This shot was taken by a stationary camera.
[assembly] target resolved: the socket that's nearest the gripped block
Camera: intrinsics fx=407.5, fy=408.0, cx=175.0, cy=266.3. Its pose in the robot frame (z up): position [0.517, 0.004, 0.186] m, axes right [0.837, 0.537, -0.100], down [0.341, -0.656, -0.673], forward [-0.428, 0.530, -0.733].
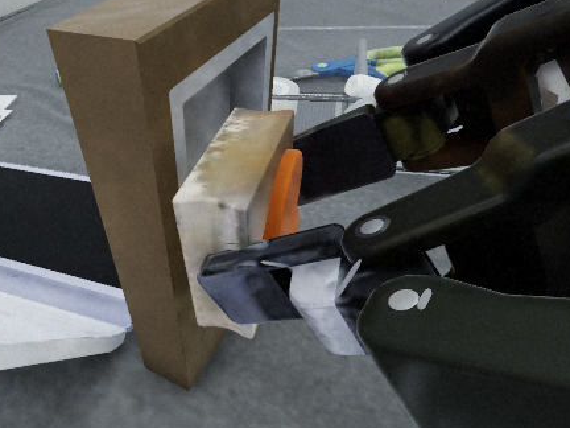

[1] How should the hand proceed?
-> Tilt the gripped block's rear end 9° toward the bottom of the picture and 4° nearer to the camera, pivoting on its leading end. Shift the gripped block 22.9 mm toward the top of the picture and 14.3 mm further from the camera. Then push it straight in.

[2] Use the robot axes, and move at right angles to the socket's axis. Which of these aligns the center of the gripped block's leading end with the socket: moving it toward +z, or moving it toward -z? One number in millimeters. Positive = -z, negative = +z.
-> -8.5

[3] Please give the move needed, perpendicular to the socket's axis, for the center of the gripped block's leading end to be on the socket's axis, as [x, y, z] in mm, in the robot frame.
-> [0.0, 25.7, 8.5]

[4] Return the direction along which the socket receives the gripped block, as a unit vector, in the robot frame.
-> [-1.00, 0.00, 0.00]

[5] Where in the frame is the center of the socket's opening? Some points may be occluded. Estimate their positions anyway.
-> (229, 148)

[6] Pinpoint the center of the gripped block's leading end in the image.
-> (214, 219)

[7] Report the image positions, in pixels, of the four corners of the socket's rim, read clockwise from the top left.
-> (182, 104), (266, 35), (257, 175), (194, 252)

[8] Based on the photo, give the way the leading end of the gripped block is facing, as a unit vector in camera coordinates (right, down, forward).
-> [-0.90, -0.18, 0.39]

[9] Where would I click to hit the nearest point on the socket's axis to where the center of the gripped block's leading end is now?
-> (251, 153)

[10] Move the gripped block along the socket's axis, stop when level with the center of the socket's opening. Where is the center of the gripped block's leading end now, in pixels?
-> (192, 211)
